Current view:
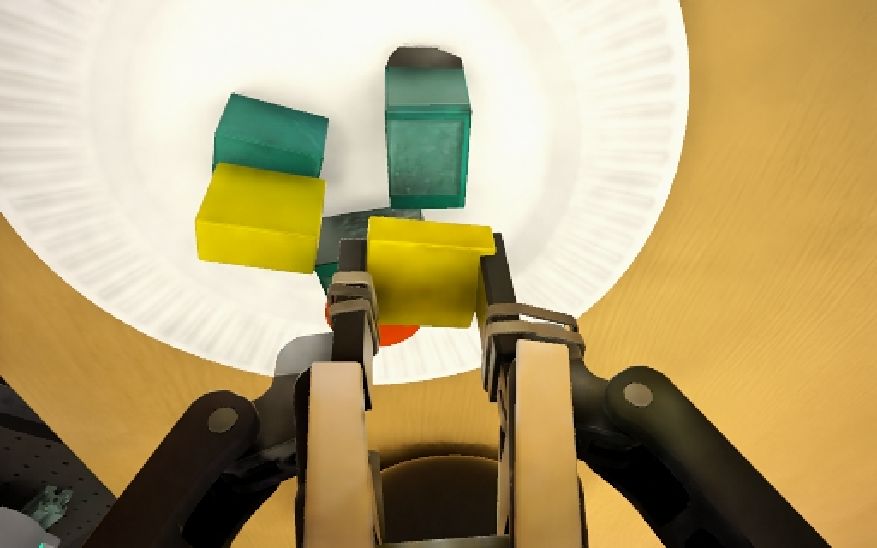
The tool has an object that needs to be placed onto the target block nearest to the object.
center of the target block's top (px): (428, 164)
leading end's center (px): (422, 263)
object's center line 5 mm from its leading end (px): (423, 277)
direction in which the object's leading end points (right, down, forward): [-0.08, -0.72, 0.69]
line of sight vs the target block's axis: 35°
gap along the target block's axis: 32 mm
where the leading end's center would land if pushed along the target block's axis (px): (418, 192)
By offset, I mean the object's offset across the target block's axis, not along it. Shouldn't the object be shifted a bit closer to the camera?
Yes
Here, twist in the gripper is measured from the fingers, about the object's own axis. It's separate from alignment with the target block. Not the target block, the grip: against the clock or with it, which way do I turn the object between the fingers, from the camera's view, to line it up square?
against
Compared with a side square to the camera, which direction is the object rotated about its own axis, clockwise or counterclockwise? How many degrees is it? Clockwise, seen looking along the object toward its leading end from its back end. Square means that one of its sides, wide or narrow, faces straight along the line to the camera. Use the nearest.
clockwise, 12°
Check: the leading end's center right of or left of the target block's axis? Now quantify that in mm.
left, 4 mm
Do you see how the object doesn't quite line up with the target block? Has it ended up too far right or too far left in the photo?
It's ended up too far left.
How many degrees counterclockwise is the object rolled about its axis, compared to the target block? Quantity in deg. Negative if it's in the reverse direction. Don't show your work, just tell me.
-8
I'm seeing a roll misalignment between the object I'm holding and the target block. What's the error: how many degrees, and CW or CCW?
8° CW
